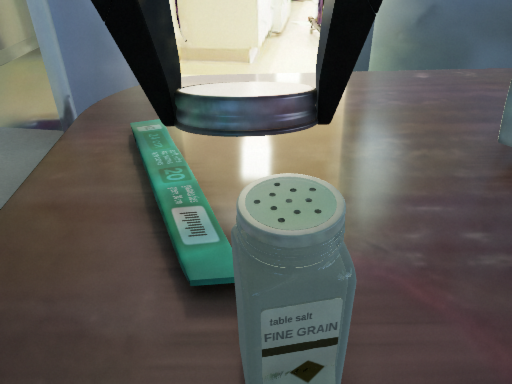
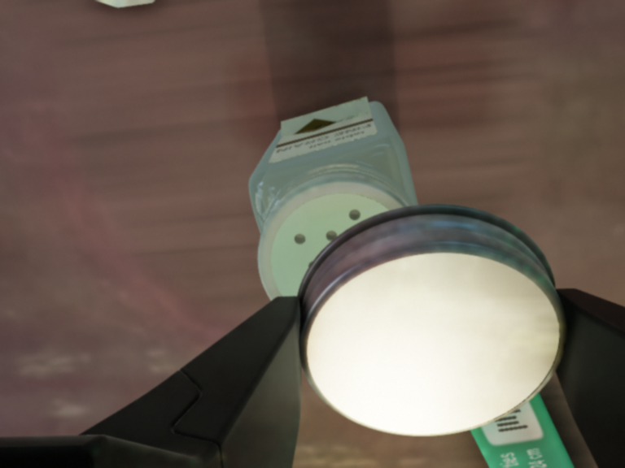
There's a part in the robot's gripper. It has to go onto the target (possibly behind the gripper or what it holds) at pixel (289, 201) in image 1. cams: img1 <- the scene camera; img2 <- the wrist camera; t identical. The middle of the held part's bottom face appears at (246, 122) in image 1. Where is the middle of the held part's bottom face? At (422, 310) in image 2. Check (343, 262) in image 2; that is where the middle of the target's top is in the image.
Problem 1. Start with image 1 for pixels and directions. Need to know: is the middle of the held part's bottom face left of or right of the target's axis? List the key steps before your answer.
Leading end at (246, 122), target at (289, 201)
Gap along the axis ≈ 31.9 mm
Pushed straight on, it lands at (249, 205)
Its miss has a component of 40.1 px left
Scale that way ≈ 2.82 px/mm
Offset = 40.1 / 2.82 = 14.2 mm
So: left
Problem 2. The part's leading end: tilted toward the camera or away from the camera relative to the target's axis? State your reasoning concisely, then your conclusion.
If it were straight, the part would be seen about 65° from end-on
It's seen about 80° from end-on
Its tail end leans 80 - 65 = 15° away from the camera, so its leading end points toward the camera
So: toward
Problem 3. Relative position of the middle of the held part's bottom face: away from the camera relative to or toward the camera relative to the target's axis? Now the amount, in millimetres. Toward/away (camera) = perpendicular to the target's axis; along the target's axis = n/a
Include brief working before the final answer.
Image 1: leading end at (246, 122), target at (289, 201)
Image 2: leading end at (422, 310), target at (343, 262)
Let g be the gap along the axis, d the offset away from image 1's camera, and s the offset to the right in image 1
s ≈ -14.2 mm
In image 1 it looks 24.1 mm out along the axis: 0.82 g + 0.57 d + 0.03 s = 24.1
In image 2 it looks 8.5 mm out along the axis: 0.37 g + 0.93 d + 0.06 s = 8.5
Solving: g = 31.7 mm, d = -2.5 mm
So: toward, 2.5 mm
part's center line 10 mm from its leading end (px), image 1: (246, 89)
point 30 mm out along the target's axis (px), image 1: (291, 123)
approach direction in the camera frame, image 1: [0.02, 0.83, 0.55]
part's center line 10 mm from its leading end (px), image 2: (430, 351)
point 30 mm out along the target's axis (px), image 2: (343, 324)
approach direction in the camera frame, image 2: [0.05, -0.33, 0.94]
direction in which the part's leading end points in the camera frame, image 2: [0.03, -0.56, 0.83]
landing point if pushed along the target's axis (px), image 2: (405, 247)
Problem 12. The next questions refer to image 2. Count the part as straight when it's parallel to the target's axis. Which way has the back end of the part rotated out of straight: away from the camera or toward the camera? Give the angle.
Away from the camera, 14°
